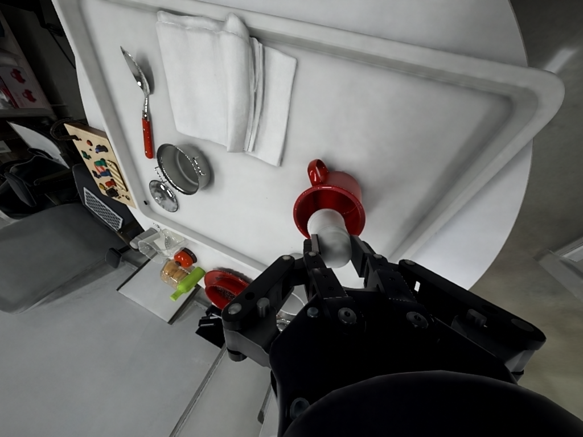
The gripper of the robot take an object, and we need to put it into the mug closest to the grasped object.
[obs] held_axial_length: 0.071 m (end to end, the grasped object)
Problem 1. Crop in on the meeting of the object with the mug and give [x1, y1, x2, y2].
[280, 160, 430, 310]
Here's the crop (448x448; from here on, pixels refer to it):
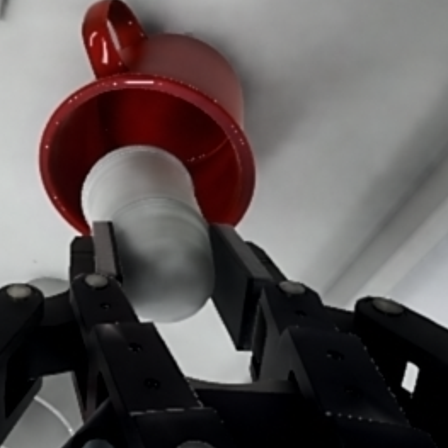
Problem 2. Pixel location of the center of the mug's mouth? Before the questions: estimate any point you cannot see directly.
(138,178)
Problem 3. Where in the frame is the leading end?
(137,197)
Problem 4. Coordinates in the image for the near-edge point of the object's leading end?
(151,145)
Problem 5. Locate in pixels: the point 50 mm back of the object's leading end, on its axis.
(158,253)
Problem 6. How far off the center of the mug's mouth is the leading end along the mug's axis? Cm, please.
0.98 cm
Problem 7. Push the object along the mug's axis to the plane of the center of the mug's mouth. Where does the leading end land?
(141,185)
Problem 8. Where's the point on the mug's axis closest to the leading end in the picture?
(134,190)
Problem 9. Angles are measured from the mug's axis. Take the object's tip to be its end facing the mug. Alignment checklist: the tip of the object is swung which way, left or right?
left
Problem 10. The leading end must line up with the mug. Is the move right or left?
Left
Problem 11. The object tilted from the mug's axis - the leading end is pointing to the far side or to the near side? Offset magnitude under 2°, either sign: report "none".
Far side
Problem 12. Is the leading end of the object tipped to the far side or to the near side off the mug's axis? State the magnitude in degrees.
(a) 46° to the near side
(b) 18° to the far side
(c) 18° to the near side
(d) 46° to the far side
b
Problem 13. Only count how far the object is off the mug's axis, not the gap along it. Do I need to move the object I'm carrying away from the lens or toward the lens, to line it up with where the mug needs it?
I need to move it toward the lens.
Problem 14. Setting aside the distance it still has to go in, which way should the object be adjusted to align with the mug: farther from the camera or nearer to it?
Nearer
